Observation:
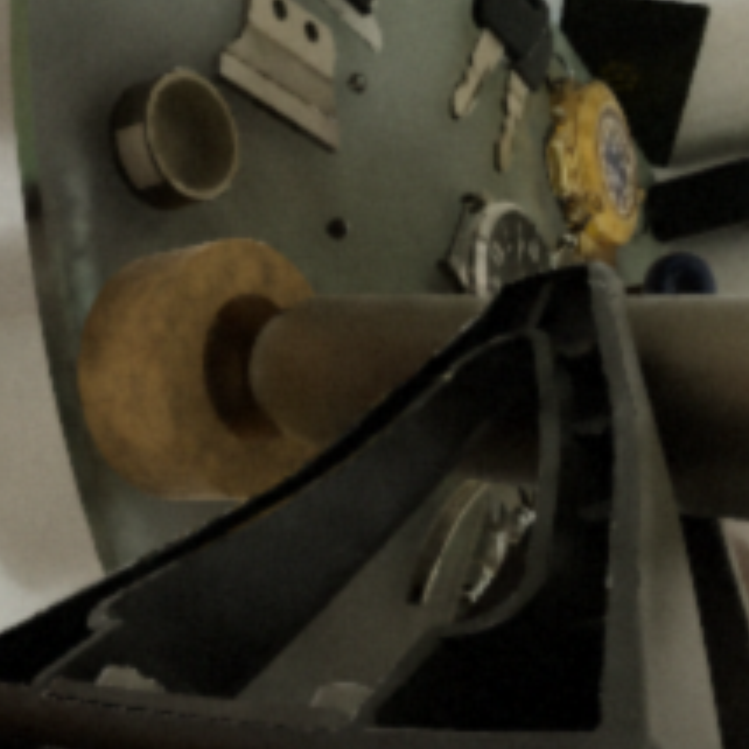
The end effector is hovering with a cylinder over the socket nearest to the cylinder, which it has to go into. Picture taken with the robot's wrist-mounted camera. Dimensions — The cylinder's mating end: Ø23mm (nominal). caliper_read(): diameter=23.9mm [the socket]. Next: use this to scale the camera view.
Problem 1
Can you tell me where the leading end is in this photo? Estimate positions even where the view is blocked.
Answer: (299, 367)

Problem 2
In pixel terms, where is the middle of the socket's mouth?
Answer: (256, 368)

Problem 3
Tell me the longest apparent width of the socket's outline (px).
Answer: 151

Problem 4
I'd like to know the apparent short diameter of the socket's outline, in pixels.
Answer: 100

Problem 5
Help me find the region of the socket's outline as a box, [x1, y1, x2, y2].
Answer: [203, 293, 304, 443]

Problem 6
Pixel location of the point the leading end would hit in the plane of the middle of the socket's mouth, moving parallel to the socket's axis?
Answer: (269, 370)

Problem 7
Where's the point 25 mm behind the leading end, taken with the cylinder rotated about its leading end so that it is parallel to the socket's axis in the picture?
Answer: (437, 349)

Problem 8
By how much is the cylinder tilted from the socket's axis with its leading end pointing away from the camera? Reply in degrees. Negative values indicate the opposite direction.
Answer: 16

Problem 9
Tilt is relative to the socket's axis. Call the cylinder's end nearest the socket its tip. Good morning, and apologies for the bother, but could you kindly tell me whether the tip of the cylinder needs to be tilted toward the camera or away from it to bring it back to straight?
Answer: Toward

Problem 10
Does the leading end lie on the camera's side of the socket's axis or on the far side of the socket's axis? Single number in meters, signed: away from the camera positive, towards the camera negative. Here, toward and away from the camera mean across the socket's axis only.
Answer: 0.0029

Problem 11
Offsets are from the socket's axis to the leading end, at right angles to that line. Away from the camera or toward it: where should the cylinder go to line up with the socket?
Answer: Toward it

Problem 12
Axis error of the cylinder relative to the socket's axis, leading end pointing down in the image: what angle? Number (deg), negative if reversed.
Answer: -8

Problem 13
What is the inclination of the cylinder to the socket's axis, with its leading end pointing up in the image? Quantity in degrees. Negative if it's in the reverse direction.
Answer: 8

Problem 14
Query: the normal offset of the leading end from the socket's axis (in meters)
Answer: 0.0030
